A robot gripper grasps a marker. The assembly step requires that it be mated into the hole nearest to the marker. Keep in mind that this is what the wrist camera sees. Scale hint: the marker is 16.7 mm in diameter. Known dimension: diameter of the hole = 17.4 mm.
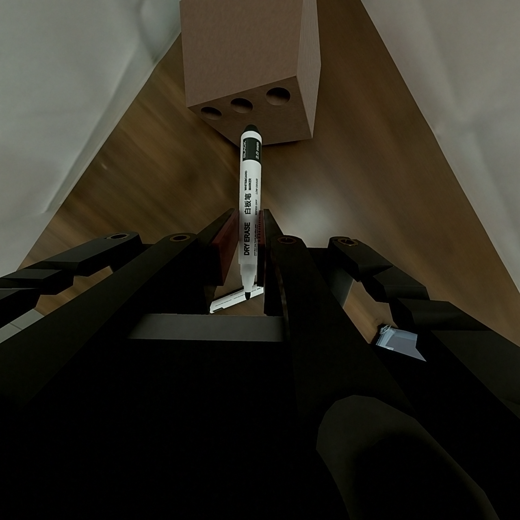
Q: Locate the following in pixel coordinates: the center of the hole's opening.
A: (241, 106)

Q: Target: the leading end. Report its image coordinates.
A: (251, 129)

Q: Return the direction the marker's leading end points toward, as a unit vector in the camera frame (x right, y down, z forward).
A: [0.02, -1.00, 0.00]

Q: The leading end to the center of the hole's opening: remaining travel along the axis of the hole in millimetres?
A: 15 mm

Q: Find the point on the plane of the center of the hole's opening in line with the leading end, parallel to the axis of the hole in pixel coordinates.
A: (252, 107)

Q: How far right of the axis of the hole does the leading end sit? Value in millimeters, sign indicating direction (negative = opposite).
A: 8

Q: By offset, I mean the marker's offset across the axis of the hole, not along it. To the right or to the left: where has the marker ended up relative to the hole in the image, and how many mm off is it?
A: To the right, 8 mm

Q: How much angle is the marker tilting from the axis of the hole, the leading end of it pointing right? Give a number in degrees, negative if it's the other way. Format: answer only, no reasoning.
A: 0.2

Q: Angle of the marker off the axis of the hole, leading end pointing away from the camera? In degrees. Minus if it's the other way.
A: 16.1

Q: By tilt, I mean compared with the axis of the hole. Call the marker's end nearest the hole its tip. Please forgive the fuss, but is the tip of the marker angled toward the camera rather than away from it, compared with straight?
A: No
